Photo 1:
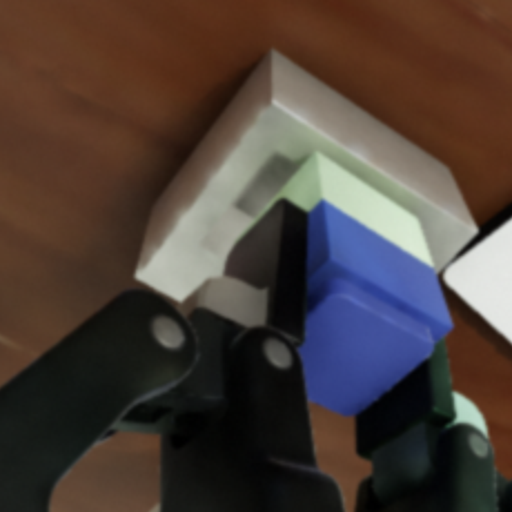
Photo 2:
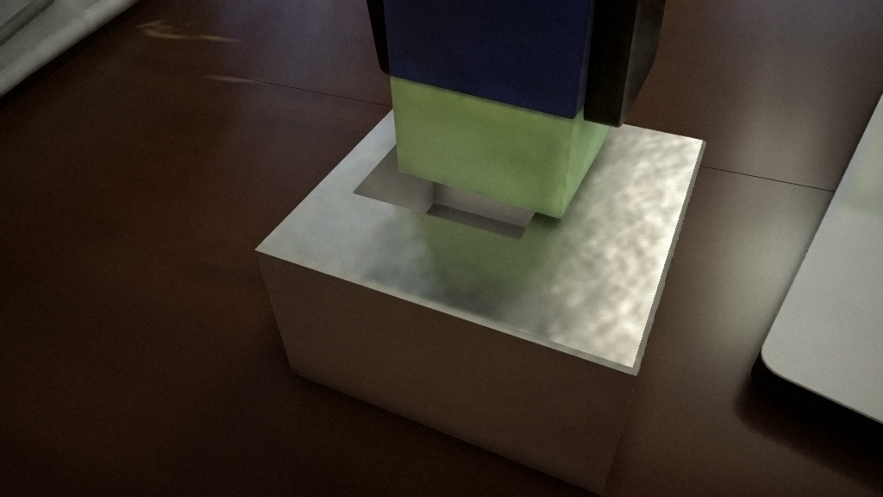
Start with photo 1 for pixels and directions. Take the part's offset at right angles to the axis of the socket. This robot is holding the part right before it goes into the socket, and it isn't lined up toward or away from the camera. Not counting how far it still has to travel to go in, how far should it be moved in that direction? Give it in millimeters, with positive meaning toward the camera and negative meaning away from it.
-0.7 mm

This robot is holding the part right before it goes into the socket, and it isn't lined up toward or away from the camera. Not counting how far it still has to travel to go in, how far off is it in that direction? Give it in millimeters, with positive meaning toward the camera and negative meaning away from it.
+0.7 mm

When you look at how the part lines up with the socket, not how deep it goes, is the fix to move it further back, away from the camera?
Yes

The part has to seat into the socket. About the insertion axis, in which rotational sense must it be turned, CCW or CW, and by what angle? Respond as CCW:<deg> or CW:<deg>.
CCW:2

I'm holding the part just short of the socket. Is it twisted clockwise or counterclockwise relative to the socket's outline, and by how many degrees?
Clockwise, 2 degrees.

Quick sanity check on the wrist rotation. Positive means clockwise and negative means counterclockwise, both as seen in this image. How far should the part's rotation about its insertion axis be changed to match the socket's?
-2°

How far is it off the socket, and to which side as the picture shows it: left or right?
8.6 mm to the right
